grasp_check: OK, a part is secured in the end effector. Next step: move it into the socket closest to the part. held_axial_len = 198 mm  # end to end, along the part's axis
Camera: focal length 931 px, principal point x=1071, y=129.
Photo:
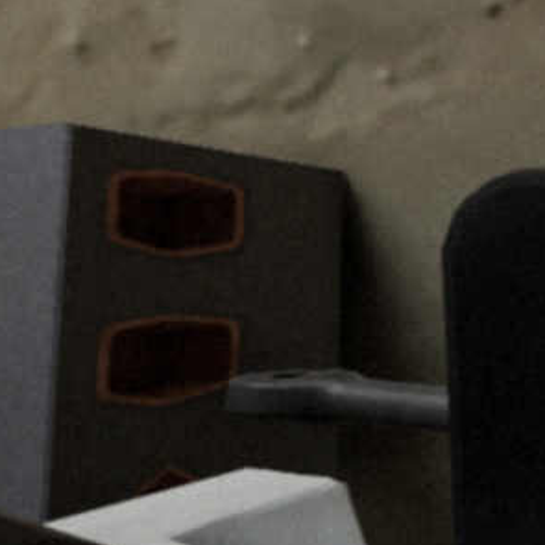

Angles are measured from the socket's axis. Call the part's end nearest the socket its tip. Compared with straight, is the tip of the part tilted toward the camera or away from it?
The tip is tilted 13.2° away from the camera.
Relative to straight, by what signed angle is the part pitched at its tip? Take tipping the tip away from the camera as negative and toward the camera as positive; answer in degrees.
-13.2°
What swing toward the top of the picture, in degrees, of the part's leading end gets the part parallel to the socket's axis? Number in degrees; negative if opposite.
-8.0
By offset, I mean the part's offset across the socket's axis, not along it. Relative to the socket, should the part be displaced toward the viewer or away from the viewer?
Toward the viewer
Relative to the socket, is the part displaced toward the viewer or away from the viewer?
Away from the viewer
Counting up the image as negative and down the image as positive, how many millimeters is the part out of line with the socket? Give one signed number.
+7 mm
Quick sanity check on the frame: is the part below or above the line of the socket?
Below
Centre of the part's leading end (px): x=253, y=389
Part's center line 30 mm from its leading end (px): x=399, y=398
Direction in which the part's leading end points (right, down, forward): [-0.99, -0.01, 0.17]
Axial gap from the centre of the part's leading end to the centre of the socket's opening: 11 mm
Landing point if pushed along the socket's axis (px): x=189, y=396
